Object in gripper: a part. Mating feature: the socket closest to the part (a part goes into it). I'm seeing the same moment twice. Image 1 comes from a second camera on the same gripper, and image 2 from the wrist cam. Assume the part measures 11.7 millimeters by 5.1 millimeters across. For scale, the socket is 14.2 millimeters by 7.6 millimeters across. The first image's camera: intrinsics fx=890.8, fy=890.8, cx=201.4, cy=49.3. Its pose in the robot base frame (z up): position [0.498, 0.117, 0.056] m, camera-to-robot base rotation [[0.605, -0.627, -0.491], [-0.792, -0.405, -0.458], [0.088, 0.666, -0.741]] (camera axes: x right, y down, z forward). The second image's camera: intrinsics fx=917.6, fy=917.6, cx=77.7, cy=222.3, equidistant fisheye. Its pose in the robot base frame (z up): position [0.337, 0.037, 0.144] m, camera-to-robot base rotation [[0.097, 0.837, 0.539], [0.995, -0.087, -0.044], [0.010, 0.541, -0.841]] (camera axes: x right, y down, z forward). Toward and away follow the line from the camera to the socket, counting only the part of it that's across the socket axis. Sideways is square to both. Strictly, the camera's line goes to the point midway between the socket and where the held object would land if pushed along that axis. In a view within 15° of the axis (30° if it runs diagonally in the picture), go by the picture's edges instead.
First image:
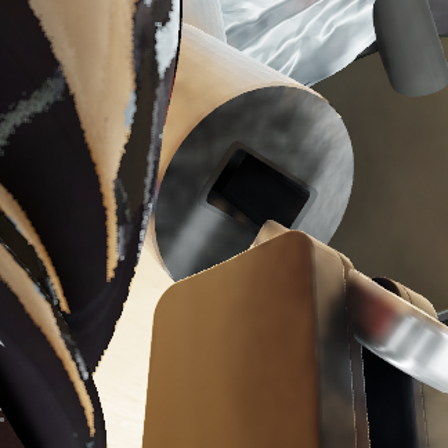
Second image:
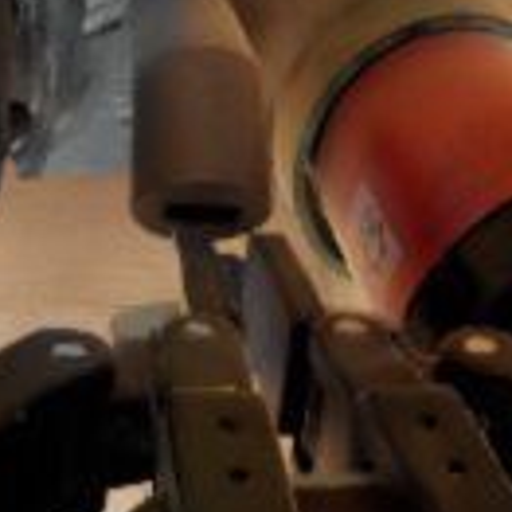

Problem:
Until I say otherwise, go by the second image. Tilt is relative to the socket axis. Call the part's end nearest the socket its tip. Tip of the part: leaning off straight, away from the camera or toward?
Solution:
Toward
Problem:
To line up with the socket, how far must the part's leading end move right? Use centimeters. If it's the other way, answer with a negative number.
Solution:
-0.32
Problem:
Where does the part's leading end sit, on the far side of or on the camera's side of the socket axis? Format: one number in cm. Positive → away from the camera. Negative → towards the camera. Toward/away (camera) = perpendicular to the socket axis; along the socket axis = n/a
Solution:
-0.27
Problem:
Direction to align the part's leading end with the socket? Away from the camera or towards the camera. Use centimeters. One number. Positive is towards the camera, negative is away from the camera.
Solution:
-0.27
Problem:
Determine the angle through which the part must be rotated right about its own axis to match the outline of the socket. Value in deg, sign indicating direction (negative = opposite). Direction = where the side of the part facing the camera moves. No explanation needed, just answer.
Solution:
-1
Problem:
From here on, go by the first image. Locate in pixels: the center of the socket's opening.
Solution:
[259, 196]
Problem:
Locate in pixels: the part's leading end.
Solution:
[278, 250]
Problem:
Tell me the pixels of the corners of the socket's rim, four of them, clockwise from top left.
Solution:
[238, 146], [312, 192], [280, 243], [203, 200]
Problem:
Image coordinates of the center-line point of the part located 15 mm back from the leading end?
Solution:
[366, 308]
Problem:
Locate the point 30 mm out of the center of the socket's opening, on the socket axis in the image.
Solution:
[426, 326]
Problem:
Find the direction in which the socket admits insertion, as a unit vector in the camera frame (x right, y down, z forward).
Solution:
[-0.47, -0.27, 0.84]
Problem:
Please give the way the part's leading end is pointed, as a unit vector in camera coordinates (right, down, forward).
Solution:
[-0.50, -0.19, 0.85]
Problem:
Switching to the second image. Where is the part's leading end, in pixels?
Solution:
[218, 255]
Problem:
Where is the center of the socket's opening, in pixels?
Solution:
[201, 213]
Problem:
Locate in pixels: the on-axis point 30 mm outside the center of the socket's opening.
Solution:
[203, 355]
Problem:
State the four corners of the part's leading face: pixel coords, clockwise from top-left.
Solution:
[195, 250], [246, 252], [240, 260], [191, 259]
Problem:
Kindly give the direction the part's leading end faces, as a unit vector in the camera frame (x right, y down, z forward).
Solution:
[0.02, -0.94, 0.34]
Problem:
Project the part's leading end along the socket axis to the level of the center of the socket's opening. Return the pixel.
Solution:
[217, 207]
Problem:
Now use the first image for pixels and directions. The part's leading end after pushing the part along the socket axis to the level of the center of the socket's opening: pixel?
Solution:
[230, 210]
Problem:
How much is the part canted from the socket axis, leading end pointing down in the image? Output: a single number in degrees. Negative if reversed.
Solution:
5
